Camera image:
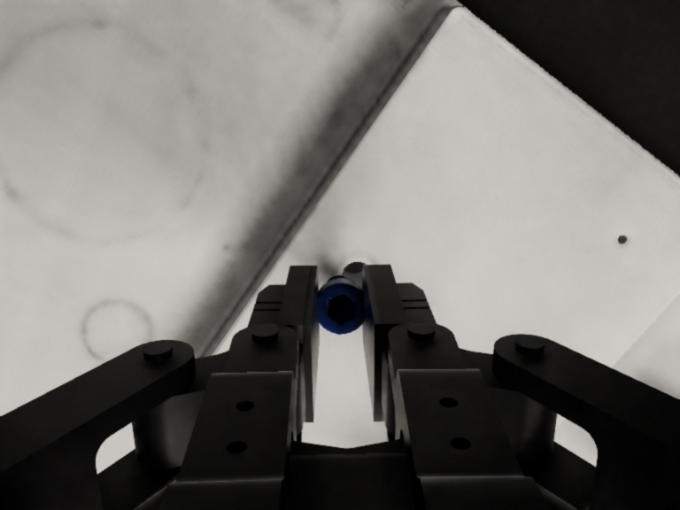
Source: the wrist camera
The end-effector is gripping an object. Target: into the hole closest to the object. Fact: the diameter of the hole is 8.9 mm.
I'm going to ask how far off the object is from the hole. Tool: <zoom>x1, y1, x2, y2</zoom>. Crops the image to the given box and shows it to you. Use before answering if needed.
<zoom>260, 230, 390, 360</zoom>
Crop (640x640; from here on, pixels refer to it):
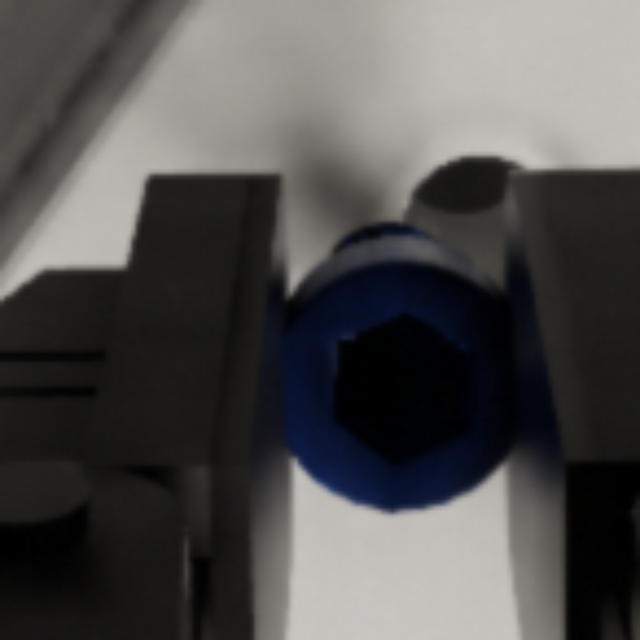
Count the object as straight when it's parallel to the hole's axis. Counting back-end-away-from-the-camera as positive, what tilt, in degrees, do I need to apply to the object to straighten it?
12.4 degrees
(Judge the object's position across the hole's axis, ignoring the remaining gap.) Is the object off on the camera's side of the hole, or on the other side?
the other side
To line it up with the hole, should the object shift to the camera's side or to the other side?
the camera's side
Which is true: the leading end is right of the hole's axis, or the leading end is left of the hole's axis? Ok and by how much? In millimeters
left, 5.8 mm
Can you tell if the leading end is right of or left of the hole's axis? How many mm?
left, 5.8 mm
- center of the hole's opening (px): [479, 228]
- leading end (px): [388, 290]
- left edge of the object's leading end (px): [318, 301]
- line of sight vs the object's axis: 10.0 deg
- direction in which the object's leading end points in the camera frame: [-0.02, -0.12, 0.99]
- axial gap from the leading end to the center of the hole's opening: 4.1 mm
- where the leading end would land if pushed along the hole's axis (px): [385, 264]
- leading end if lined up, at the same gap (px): [484, 254]
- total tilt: 12.4 deg
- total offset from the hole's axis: 6.0 mm
